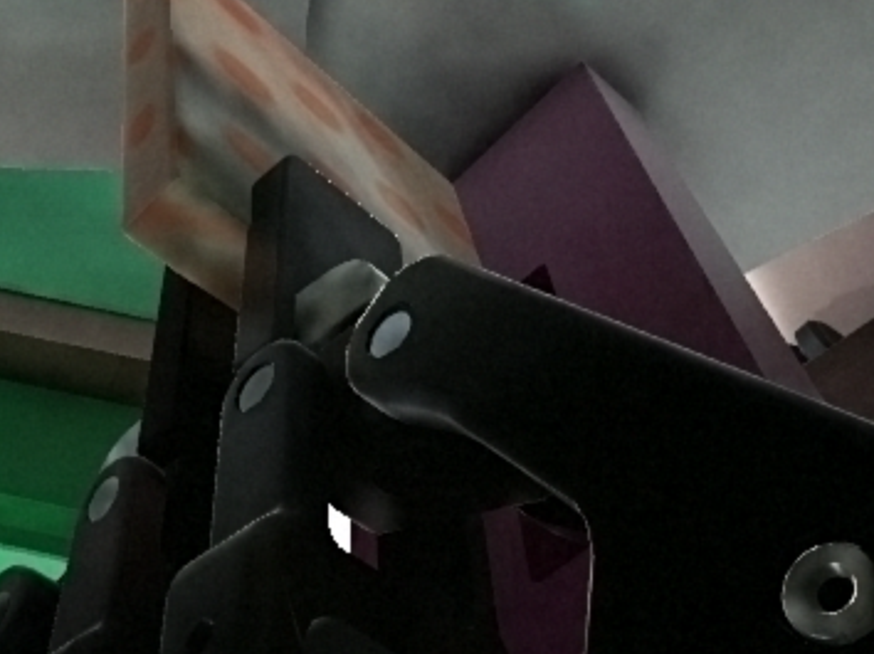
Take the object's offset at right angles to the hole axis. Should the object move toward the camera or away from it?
toward

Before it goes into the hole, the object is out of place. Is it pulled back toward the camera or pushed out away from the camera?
Pushed out

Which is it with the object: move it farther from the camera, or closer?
Move it closer to the camera, 14 mm.

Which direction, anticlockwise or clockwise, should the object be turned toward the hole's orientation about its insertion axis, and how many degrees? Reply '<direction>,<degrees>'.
anticlockwise,4

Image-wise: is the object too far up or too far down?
Too far up

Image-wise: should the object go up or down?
Down

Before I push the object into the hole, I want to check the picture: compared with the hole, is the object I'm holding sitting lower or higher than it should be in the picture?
higher

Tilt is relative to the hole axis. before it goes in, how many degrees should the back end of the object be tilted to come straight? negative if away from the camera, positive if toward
-14°

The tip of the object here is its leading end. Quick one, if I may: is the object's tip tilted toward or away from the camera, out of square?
Away

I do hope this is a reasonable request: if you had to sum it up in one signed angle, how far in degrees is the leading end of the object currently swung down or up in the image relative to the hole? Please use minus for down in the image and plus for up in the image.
+3°
